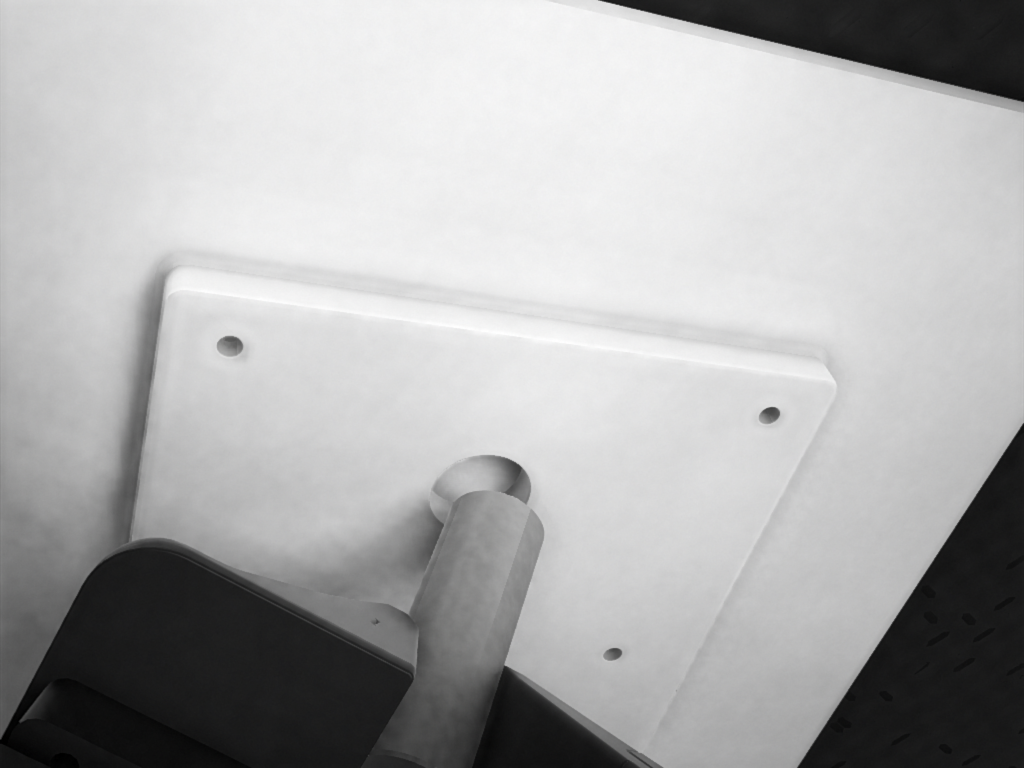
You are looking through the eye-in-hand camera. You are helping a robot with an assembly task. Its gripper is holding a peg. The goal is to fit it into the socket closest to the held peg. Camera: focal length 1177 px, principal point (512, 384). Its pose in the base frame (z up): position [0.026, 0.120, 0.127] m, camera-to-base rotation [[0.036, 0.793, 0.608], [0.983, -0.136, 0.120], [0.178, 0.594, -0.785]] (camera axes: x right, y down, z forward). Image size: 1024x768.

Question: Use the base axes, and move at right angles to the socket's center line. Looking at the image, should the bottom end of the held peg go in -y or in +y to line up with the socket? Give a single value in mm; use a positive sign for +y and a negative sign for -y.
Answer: -1.6
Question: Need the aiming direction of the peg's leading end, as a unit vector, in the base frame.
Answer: [-0.05, 0.42, -0.91]
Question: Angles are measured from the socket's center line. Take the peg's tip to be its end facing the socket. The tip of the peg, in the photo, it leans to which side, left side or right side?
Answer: right
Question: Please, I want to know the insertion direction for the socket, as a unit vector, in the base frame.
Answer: [0.00, 0.00, -1.00]
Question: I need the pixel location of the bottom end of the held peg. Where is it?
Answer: (497, 523)
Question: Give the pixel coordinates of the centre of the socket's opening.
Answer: (480, 495)
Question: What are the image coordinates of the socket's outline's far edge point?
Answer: (489, 530)
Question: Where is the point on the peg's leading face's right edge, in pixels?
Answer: (544, 527)
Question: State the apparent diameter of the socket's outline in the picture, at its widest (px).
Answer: 102
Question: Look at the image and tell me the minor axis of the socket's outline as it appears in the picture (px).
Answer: 74
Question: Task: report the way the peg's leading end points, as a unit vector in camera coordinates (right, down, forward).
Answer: [0.25, -0.64, 0.73]
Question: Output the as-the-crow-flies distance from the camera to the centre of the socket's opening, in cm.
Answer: 20.1 cm
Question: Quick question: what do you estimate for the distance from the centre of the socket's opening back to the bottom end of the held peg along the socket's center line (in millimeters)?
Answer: 7.4
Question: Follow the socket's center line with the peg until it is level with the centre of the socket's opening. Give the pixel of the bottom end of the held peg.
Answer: (490, 493)
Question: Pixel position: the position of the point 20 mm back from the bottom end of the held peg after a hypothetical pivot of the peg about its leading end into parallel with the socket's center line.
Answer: (519, 614)
